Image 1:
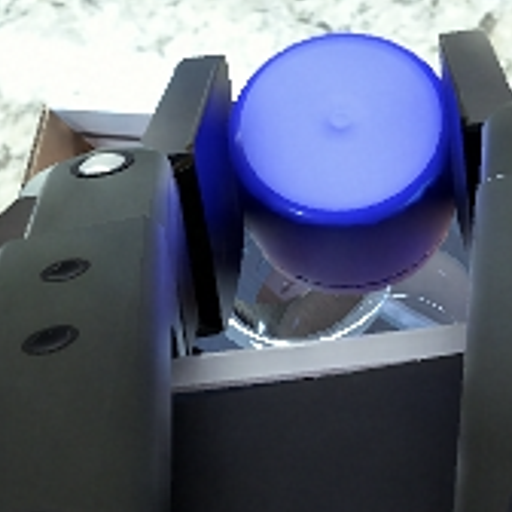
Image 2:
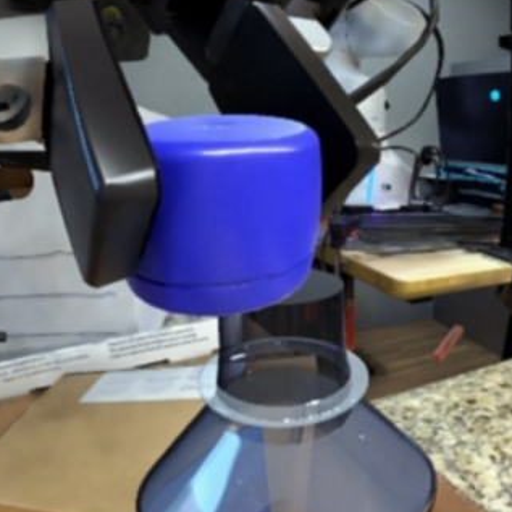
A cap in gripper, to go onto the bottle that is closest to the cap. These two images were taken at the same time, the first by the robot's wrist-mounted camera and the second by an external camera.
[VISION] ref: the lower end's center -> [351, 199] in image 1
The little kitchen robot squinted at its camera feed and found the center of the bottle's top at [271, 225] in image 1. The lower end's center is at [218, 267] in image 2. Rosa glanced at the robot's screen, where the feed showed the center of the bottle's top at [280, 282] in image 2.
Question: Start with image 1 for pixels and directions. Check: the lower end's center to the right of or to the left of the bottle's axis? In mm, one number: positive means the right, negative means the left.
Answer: 12.7
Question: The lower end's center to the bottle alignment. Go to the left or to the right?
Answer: Left
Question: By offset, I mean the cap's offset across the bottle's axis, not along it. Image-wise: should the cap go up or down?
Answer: Down
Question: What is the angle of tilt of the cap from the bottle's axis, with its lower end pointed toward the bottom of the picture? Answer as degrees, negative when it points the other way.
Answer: 11
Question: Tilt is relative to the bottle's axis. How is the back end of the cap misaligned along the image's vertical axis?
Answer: Tilted up
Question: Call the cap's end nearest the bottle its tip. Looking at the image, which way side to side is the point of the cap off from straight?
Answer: Left
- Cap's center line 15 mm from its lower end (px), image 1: [344, 146]
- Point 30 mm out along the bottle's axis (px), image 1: [217, 162]
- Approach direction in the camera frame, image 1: [0.12, 0.39, 0.91]
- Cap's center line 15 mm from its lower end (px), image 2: [215, 173]
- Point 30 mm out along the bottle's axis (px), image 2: [280, 109]
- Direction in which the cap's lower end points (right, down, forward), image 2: [-0.09, 0.83, 0.55]
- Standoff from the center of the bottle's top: 5.3 mm
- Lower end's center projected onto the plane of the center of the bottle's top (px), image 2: [220, 299]
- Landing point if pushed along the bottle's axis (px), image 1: [356, 210]
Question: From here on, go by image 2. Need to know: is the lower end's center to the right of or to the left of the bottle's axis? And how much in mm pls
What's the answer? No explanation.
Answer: 10.3 mm left
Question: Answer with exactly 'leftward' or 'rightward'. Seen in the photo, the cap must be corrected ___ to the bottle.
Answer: rightward
